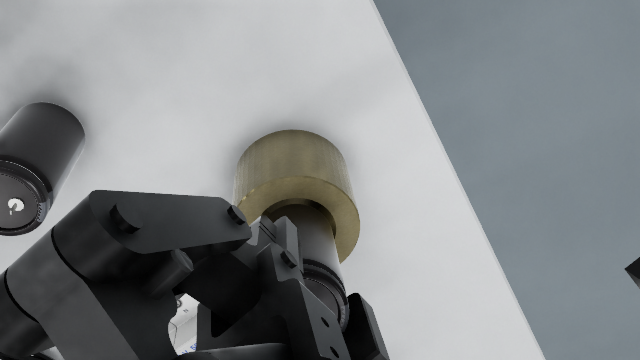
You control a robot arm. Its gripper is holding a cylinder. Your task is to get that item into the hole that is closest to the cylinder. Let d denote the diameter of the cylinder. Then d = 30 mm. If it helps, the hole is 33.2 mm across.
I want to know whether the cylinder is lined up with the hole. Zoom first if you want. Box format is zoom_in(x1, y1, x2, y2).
zoom_in(220, 160, 370, 310)
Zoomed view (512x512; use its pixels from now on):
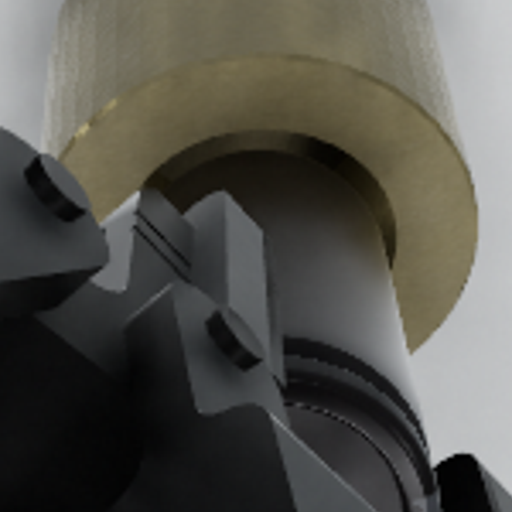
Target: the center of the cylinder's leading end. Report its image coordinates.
[258, 266]
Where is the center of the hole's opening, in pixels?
[259, 245]
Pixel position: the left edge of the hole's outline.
[120, 256]
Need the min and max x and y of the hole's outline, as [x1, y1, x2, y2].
[119, 129, 395, 352]
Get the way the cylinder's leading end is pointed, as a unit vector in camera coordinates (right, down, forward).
[-0.06, -0.26, 0.96]
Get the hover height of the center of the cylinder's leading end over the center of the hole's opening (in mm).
4.3 mm
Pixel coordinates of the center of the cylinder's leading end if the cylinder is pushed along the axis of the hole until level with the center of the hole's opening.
[257, 244]
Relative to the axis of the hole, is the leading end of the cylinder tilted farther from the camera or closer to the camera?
Farther
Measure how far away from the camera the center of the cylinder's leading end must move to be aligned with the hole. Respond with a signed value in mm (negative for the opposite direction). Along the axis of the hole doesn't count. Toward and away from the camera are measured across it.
0.1
